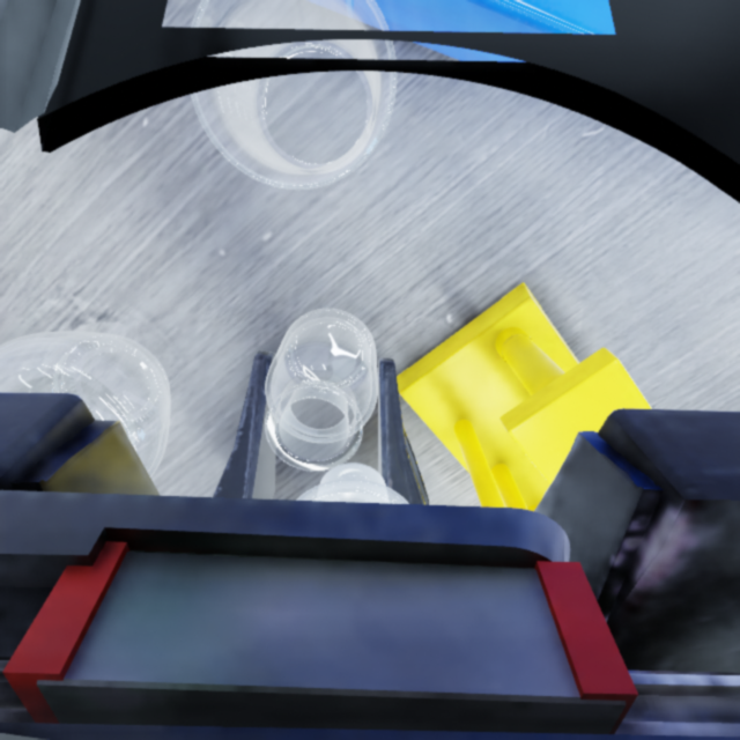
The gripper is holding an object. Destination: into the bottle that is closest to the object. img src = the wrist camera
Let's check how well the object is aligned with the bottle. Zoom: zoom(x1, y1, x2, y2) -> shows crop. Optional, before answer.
zoom(230, 390, 480, 640)
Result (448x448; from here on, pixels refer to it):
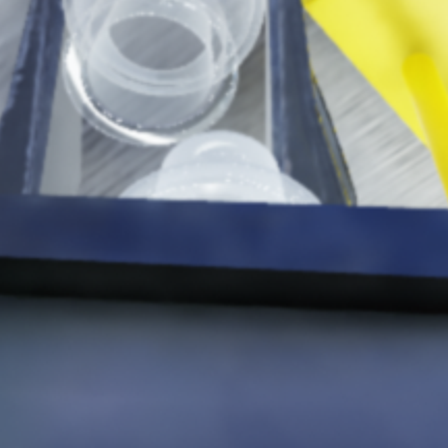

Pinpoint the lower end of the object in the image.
(220, 180)

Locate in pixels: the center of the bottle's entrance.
(149, 73)

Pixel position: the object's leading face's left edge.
(159, 174)

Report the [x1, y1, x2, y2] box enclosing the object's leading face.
[159, 129, 281, 228]

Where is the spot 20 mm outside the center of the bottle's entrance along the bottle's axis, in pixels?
(137, 132)

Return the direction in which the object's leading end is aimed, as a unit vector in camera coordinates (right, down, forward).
[-0.01, -0.41, 0.91]

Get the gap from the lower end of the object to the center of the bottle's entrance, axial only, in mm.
15.7 mm

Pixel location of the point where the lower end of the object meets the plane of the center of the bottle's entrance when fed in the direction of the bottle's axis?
(222, 131)

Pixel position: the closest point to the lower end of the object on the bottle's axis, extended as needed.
(140, 118)

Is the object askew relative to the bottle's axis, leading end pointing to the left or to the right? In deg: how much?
0°

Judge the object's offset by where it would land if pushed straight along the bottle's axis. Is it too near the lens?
No

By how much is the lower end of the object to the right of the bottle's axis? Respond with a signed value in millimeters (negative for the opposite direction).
+14.9
